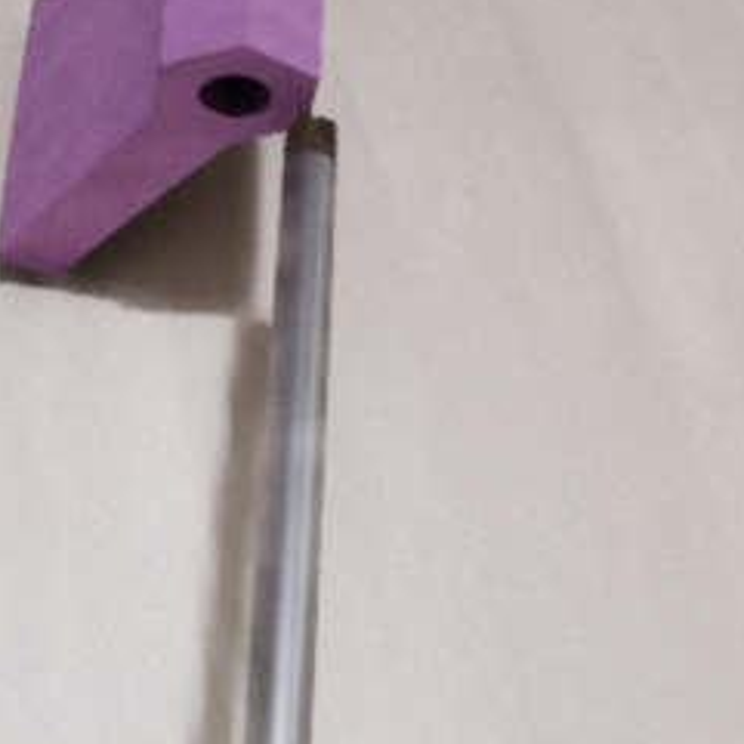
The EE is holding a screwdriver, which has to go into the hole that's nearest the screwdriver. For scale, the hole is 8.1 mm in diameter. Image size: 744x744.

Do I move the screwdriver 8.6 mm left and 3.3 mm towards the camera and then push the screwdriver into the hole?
Not yet. Swing the screwdriver's back end 10° away from the camera, pivoting on its leading end. Then make that move, and guide it straight in.
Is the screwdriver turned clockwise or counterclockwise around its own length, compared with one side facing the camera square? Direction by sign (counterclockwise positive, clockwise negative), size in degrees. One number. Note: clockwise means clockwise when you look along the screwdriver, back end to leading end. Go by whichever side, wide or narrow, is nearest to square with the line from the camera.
-25
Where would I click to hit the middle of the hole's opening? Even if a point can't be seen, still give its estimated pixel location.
x=235, y=96
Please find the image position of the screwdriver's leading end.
x=312, y=122
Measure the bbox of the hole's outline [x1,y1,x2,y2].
[197, 75, 272, 117]
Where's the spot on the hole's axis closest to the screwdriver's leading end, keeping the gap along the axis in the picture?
x=234, y=101
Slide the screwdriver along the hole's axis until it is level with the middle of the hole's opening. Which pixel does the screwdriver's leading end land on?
x=312, y=116
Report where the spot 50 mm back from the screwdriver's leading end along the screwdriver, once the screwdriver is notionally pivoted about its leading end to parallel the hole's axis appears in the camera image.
x=299, y=452
